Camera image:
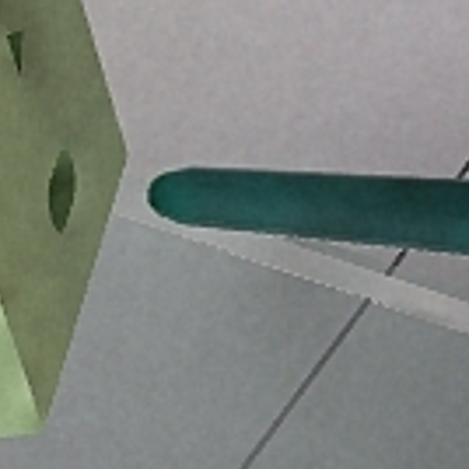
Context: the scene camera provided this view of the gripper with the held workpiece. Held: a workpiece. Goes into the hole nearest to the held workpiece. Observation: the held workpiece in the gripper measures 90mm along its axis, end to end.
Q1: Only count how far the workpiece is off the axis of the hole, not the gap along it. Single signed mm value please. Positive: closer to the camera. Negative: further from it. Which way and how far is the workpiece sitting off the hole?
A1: -1.7
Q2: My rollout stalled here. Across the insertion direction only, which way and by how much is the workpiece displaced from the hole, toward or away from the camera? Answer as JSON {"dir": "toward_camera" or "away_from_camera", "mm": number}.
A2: {"dir": "away_from_camera", "mm": 1.7}
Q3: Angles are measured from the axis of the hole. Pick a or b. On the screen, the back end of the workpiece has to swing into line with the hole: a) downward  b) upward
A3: b
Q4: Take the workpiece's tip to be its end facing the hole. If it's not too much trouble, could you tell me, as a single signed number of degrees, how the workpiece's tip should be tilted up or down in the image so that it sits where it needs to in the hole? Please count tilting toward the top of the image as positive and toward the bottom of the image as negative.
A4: -8°
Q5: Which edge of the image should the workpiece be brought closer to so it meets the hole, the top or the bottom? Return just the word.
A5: top
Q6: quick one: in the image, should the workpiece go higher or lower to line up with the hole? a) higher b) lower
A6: a
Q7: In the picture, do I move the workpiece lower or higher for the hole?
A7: Move it higher in the picture.
